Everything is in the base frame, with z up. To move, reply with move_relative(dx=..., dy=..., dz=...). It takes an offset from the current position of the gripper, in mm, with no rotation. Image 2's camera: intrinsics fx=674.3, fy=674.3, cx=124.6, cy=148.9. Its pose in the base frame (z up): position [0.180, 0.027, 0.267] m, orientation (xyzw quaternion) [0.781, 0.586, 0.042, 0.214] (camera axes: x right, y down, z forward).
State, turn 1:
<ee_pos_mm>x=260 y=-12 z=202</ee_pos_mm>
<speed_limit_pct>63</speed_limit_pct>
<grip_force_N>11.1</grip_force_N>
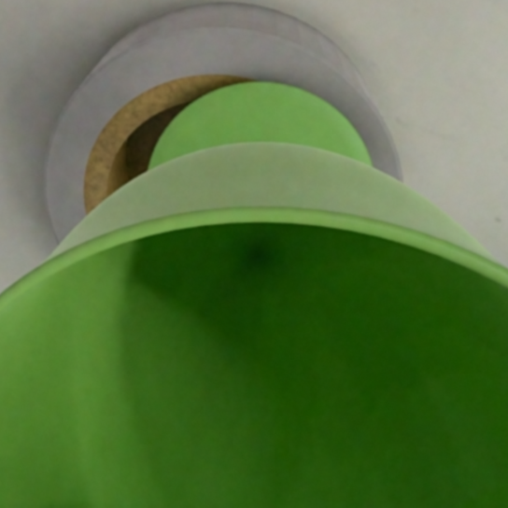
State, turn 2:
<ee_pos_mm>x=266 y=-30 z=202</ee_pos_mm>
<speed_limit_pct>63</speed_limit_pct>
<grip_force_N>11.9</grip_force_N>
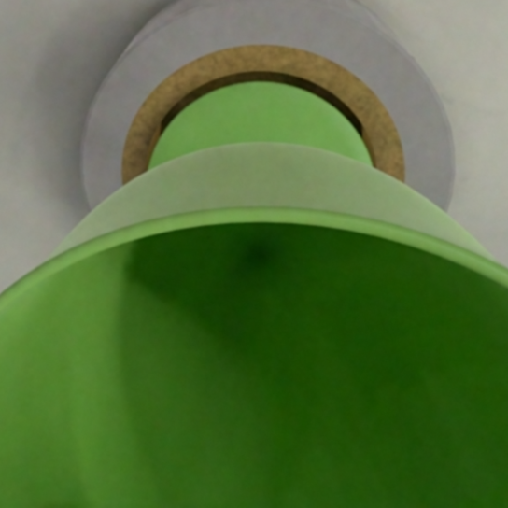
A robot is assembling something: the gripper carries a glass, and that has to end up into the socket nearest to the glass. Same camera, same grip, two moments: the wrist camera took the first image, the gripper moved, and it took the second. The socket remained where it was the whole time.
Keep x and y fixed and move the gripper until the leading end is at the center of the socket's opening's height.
move_relative(dx=0, dy=0, dz=-12)
